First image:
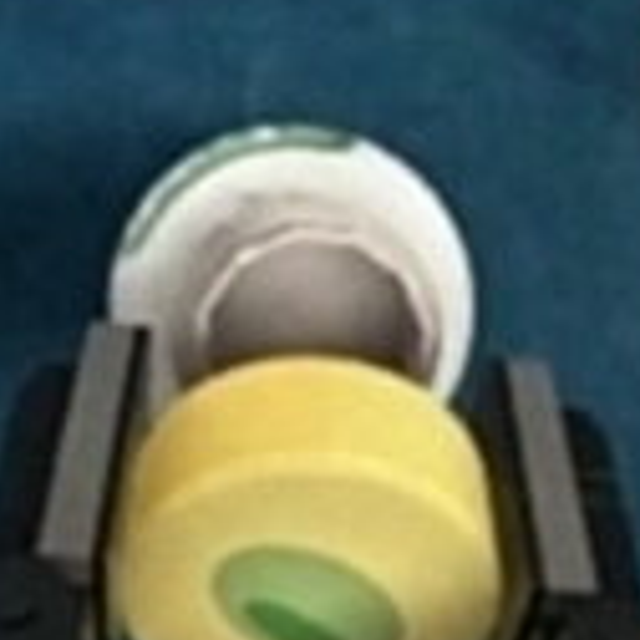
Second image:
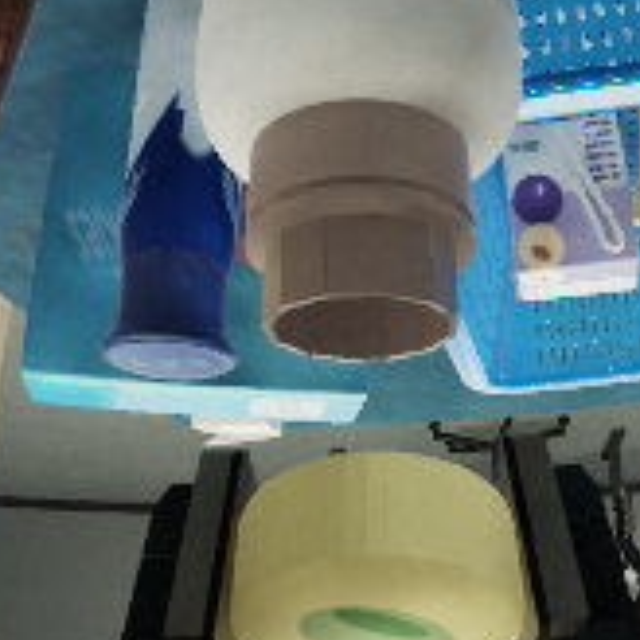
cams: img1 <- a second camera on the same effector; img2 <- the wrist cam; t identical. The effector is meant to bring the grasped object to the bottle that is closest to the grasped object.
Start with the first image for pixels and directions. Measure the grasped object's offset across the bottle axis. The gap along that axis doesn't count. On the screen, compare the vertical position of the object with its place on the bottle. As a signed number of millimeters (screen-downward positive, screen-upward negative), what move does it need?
-11 mm
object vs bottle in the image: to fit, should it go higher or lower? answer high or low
high
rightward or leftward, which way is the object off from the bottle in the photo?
leftward
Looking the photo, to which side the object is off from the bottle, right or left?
Left
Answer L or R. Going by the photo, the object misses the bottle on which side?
L
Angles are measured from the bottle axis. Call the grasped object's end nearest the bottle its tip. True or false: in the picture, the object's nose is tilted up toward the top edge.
True
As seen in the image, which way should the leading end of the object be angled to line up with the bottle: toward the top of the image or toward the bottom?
bottom
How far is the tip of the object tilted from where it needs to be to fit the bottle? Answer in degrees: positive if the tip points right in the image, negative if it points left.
+5°
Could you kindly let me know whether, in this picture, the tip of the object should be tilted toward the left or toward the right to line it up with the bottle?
The tip should be tilted toward the left.
